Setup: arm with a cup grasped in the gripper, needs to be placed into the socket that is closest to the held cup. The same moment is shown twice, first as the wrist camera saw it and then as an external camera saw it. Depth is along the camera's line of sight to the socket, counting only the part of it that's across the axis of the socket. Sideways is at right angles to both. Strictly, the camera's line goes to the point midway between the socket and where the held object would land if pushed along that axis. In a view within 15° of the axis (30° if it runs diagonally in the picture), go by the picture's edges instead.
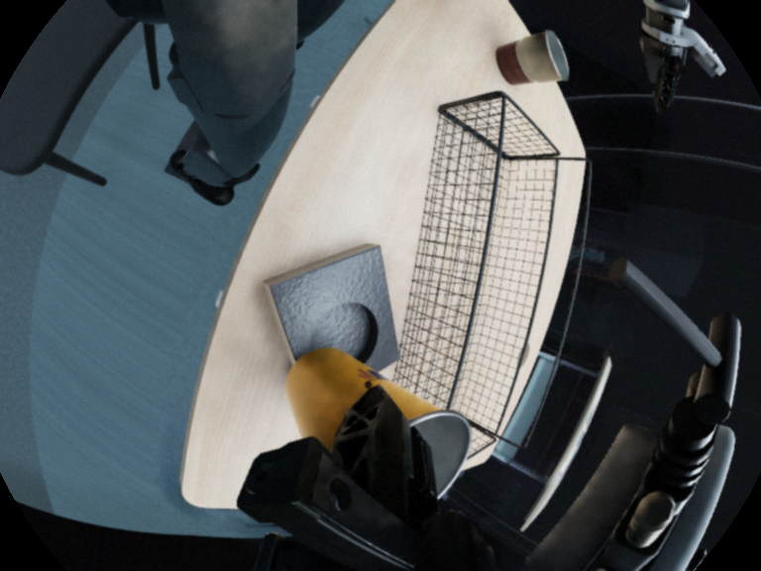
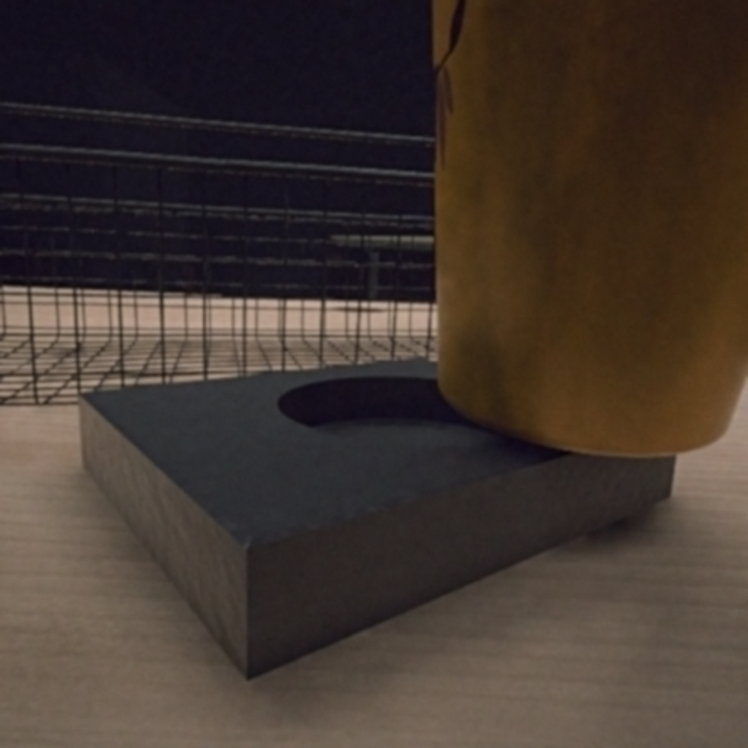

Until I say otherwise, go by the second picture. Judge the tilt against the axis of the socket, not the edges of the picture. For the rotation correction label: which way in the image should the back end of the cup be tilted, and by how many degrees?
Left, 2°

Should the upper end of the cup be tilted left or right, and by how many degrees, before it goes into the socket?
Left, 2 degrees

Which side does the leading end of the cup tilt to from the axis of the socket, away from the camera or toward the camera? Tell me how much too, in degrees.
Away, 4 deg

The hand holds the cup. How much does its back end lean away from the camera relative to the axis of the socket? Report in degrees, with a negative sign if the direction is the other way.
-4

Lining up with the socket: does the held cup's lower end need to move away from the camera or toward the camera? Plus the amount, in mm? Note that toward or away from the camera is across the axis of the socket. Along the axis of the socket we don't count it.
Away, 4.3 mm

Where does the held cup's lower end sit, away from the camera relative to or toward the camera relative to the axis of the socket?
Toward

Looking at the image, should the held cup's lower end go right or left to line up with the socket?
Left

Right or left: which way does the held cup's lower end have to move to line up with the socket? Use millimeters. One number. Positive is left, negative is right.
36.7

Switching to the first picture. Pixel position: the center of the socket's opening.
[345, 340]

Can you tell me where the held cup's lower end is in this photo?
[321, 381]

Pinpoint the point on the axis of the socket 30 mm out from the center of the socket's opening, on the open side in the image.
[367, 355]

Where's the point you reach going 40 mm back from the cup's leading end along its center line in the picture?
[344, 409]

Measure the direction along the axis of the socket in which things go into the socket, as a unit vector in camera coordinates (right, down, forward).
[-0.60, -0.20, 0.78]

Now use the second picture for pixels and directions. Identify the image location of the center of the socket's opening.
[408, 403]

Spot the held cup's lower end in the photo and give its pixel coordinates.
[572, 405]

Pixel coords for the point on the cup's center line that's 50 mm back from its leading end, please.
[610, 163]

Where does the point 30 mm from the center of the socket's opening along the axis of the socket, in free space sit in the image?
[414, 275]

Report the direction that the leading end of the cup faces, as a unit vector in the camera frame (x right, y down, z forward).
[-0.05, 0.96, 0.28]

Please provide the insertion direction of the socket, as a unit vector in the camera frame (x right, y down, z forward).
[-0.04, 0.98, 0.20]

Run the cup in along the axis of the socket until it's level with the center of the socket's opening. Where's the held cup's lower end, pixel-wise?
[570, 422]

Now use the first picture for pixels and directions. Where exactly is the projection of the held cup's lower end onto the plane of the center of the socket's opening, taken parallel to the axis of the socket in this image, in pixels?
[319, 379]

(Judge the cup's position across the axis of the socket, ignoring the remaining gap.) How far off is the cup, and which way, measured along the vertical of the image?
36.6 mm toward the bottom

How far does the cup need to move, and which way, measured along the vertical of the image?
36.6 mm toward the top
